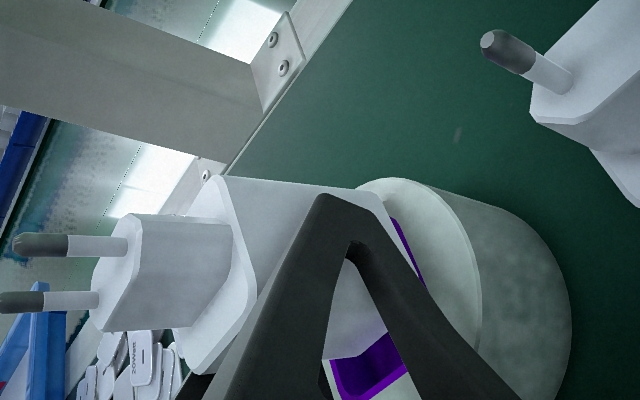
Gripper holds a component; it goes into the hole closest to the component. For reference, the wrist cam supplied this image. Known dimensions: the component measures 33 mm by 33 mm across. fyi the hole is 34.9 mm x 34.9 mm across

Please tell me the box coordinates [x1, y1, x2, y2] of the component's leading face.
[308, 181, 431, 364]
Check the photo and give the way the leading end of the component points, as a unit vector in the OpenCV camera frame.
[0.80, 0.07, 0.60]
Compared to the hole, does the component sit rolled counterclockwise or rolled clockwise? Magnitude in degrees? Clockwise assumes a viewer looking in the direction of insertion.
1.1 degrees clockwise
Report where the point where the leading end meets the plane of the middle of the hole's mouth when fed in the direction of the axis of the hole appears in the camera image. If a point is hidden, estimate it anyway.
(376, 276)
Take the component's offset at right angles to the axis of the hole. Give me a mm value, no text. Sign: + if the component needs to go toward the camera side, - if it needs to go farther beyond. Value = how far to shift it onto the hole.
-1.5
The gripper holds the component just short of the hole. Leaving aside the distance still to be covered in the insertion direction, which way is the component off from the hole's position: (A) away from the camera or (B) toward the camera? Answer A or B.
B
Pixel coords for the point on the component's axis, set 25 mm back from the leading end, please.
(278, 274)
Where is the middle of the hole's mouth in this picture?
(368, 310)
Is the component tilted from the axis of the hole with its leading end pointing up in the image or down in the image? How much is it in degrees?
7.4 degrees up
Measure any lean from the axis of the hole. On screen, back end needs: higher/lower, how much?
Higher, 7.4°
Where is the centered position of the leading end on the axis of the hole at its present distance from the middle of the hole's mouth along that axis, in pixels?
(353, 308)
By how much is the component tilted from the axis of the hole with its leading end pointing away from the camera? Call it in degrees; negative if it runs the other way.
0.7
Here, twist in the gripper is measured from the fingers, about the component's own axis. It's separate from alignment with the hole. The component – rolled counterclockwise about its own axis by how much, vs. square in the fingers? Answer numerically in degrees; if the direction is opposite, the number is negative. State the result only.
-0.1
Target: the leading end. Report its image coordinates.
(362, 273)
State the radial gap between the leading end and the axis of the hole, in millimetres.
8.9
